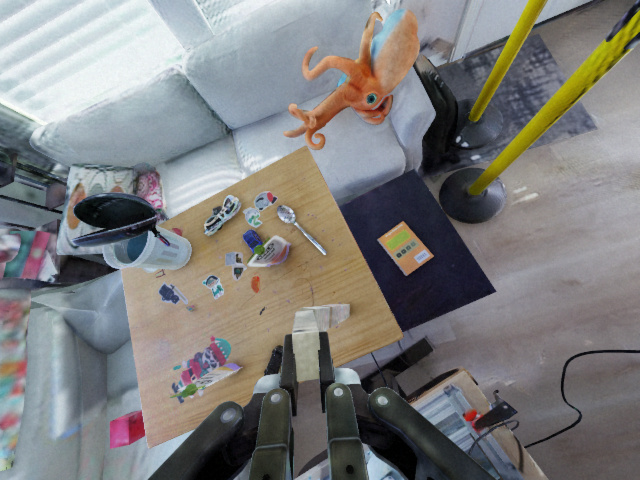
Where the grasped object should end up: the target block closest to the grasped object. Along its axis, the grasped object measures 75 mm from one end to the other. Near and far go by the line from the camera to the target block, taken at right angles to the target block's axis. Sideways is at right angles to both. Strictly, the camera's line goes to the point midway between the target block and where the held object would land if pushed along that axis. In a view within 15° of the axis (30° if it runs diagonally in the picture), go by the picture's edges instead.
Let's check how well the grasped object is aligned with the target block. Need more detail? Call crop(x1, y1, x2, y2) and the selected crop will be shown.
crop(220, 290, 340, 410)
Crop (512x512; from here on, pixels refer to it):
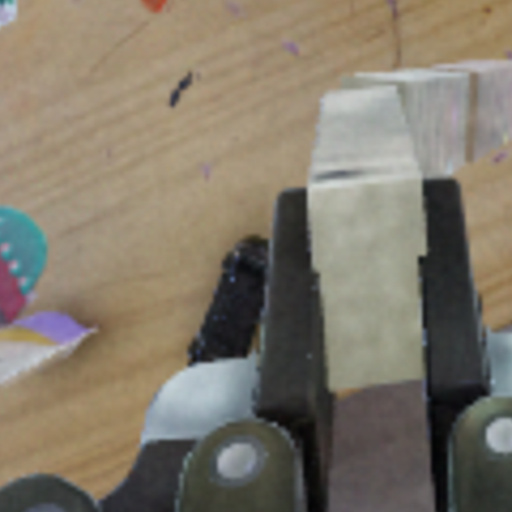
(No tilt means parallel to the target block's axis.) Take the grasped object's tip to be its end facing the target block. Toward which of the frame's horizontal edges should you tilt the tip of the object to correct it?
Toward the bottom edge
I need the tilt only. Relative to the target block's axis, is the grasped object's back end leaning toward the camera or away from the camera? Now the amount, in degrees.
14.1° toward
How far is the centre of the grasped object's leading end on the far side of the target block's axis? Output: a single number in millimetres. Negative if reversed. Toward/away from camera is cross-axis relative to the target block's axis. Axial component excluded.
-1
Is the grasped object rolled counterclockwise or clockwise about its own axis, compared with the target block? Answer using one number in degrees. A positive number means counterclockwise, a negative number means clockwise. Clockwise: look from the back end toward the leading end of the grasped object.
8.3
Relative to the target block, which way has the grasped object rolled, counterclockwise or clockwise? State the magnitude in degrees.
8.3° counterclockwise
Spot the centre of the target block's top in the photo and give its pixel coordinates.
[368, 139]
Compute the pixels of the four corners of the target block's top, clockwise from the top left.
[339, 74], [408, 80], [399, 207], [329, 199]
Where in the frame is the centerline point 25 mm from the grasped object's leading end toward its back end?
[366, 185]
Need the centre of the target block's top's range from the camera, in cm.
22.5 cm
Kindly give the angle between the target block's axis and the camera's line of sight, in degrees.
16.6
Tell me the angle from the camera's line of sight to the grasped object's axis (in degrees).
12.9
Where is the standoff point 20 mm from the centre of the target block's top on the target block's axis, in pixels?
[340, 149]
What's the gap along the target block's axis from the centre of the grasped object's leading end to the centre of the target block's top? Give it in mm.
Can't tell exactly from this far: about 0 to 18 mm. A closer look would settle it.
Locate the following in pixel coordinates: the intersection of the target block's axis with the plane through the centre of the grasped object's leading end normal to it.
[359, 142]
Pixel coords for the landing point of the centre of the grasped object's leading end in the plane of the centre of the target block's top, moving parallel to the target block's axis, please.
[374, 148]
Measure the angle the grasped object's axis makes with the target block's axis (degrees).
18.6
